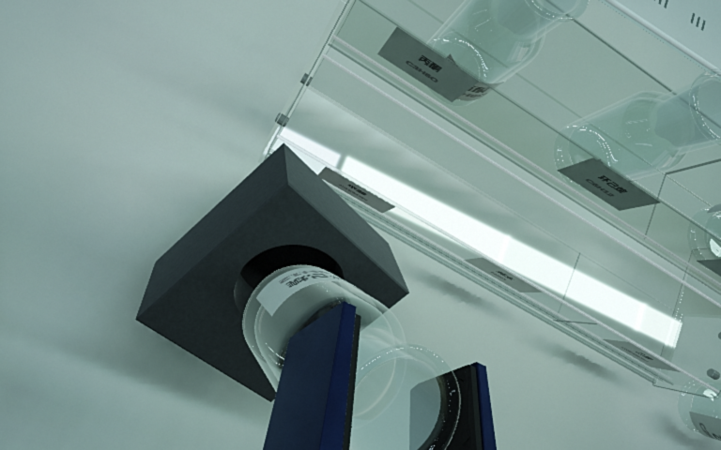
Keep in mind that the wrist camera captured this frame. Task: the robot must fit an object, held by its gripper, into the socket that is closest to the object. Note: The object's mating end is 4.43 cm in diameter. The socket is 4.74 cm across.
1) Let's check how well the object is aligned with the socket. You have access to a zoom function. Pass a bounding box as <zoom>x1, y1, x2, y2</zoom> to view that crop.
<zoom>220, 150, 520, 450</zoom>
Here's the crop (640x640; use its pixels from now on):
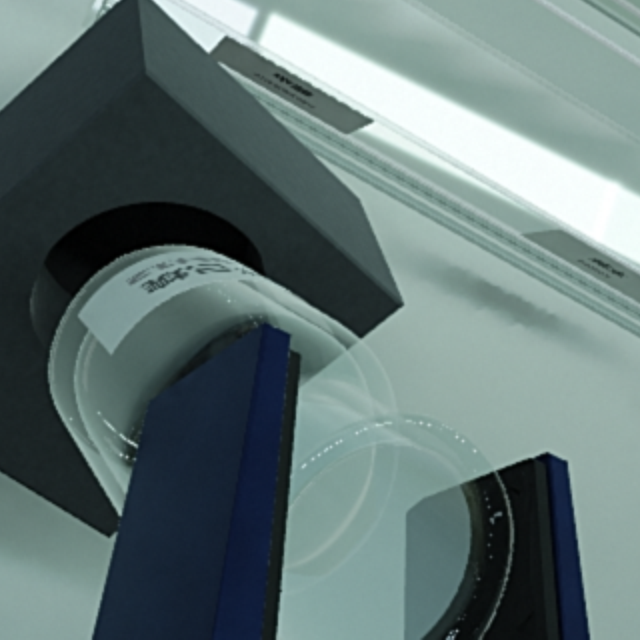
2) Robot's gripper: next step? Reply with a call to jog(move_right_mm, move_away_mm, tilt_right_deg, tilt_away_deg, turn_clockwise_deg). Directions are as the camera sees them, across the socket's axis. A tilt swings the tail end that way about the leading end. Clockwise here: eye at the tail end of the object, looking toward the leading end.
jog(-1.2, -3.1, -15, 21, 0)
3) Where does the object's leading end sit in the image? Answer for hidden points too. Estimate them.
[163, 354]
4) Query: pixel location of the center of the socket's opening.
[152, 304]
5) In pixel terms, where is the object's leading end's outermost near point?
[142, 244]
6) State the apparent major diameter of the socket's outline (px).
237
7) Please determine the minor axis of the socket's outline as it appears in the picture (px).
193
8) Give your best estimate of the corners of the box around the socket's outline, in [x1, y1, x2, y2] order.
[30, 202, 267, 396]
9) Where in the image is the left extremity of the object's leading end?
[47, 377]
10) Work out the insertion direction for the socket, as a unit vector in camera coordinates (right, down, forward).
[-0.17, -0.48, 0.86]
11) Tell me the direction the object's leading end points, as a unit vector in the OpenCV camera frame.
[-0.40, -0.11, 0.91]
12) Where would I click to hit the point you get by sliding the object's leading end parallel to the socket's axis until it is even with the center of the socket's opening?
[159, 316]
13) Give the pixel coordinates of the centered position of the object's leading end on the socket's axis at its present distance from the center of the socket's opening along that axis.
[155, 342]
